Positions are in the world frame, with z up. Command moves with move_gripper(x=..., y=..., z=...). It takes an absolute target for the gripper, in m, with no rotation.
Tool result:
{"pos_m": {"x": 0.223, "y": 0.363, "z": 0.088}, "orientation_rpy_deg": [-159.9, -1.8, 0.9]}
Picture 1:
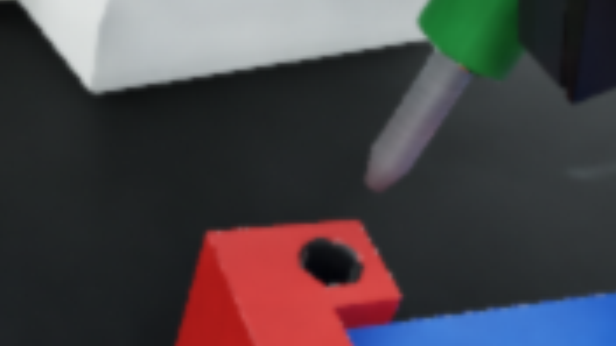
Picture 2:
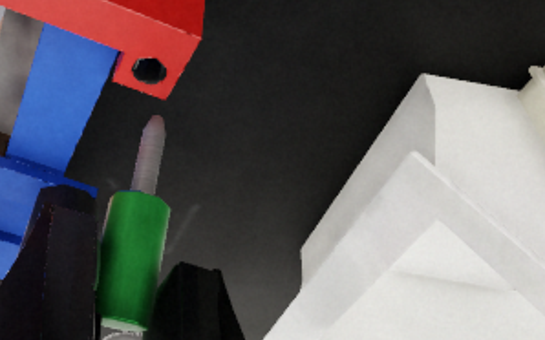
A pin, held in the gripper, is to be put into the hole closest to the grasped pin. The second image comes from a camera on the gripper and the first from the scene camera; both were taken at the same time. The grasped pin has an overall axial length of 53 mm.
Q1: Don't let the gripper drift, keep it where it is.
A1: move_gripper(x=0.223, y=0.363, z=0.088)
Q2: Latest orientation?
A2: [-159.9, -1.8, 0.9]
